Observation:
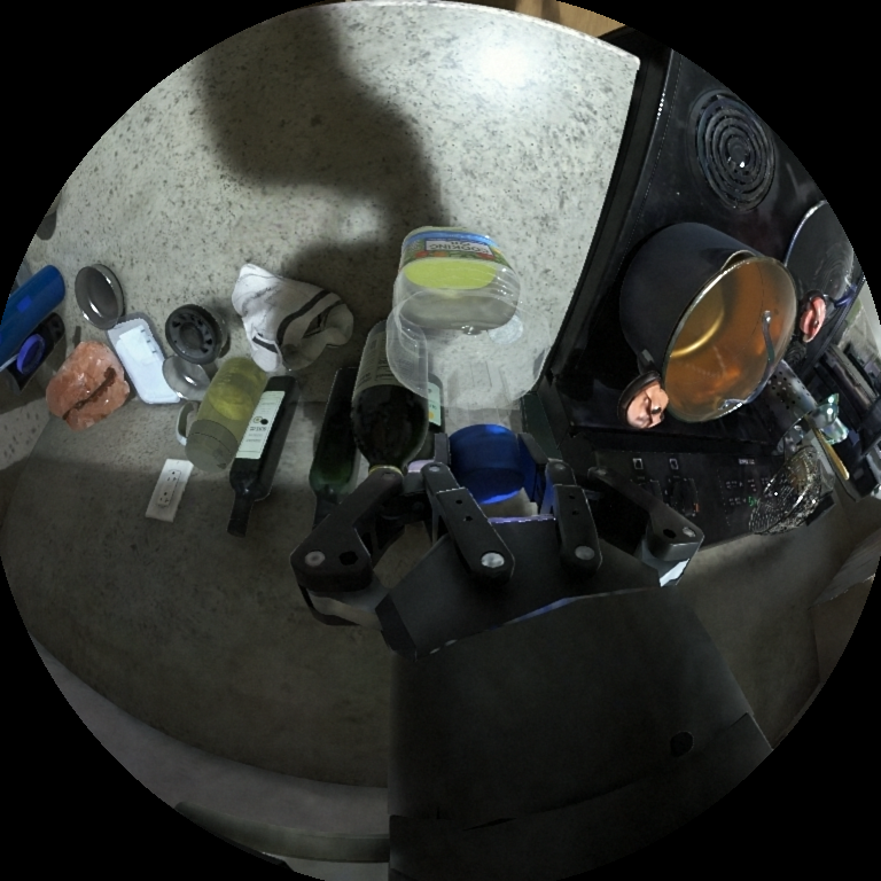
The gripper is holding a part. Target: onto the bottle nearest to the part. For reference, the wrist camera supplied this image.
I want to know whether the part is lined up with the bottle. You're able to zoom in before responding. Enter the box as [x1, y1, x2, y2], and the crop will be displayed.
[390, 360, 570, 540]
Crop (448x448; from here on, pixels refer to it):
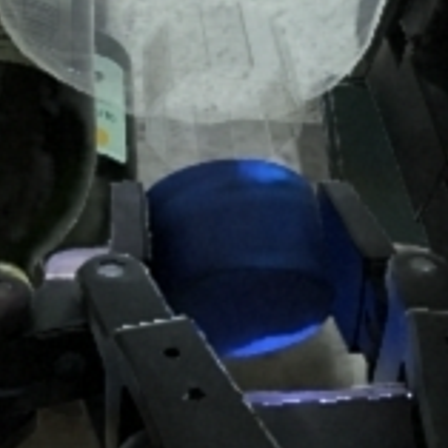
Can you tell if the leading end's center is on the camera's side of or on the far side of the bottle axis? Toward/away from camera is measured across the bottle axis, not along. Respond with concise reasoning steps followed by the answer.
Leading end at [225, 213], bottle at [225, 124]
Gap along the axis ≈ 14.6 mm
Pushed straight on, it lands at [218, 164]
Its miss has a component of 38.4 px away from the camera
Scale that way ≈ 2.87 px/mm
Offset = 38.4 / 2.87 = 13.4 mm
Answer: Far side
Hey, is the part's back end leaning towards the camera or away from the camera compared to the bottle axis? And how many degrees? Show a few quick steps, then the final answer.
Leading end at [225, 213]
20 mm back along its center line: [234, 291]
If it were straight, that would be at [235, 289]
The difference has a component of 2.1 px away from the camera
At about 2.41 px/mm, that's 2.1 / 2.41 = 0.9 mm
Its back end leans asin(0.9 / 20) = 3° that way, so its leading end points towards the camera
Answer: 3° away
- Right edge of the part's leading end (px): [317, 201]
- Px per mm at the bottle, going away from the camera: 3.0
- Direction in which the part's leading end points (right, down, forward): [-0.03, -0.81, 0.58]
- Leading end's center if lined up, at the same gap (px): [233, 174]
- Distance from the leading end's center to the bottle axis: 13.7 mm
